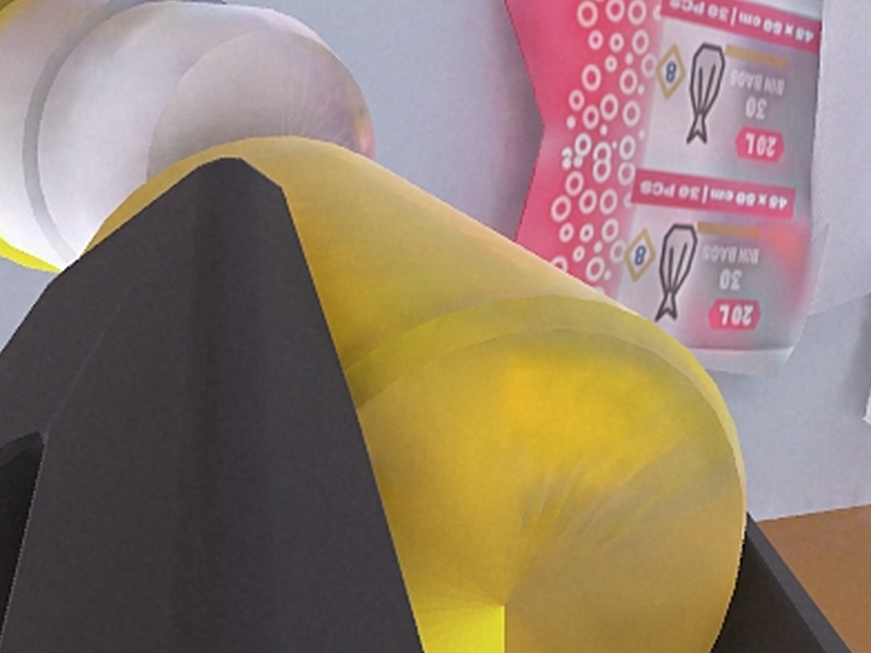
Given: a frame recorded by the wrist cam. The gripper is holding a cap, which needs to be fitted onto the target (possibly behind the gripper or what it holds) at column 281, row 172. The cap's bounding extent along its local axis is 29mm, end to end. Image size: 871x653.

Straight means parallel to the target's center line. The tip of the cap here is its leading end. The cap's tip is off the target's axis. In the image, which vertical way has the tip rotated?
Up
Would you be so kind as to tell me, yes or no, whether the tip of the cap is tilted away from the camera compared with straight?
Yes
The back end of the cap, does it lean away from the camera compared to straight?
No
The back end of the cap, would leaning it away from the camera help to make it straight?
Yes
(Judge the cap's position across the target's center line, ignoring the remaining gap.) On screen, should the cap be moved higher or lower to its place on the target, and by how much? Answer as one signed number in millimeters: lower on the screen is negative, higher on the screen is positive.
+10.4 mm
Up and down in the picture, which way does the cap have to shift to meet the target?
Up
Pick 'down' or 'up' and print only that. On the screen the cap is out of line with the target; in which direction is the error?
down
